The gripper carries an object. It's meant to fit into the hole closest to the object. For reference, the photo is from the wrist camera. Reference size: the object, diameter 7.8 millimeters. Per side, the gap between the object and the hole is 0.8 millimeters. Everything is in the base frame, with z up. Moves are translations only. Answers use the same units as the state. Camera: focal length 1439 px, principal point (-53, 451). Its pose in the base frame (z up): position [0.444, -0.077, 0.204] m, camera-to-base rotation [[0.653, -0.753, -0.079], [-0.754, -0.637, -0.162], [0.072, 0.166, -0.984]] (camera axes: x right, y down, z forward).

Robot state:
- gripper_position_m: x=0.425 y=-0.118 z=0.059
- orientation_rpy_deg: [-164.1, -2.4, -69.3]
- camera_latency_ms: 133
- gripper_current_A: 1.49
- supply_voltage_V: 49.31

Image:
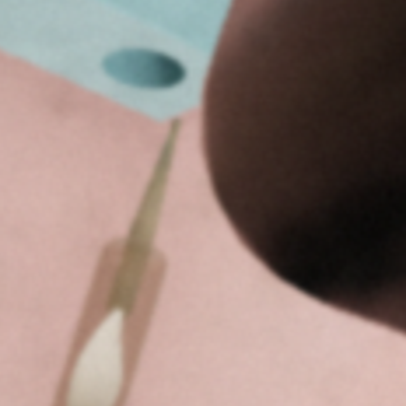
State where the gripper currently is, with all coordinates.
x=0.425 y=-0.118 z=0.059

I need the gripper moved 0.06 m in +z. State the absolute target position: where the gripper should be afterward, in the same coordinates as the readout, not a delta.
x=0.425 y=-0.118 z=0.119

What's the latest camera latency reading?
133 ms

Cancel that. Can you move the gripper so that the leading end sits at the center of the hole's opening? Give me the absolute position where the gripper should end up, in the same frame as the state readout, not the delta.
x=0.427 y=-0.111 z=0.059
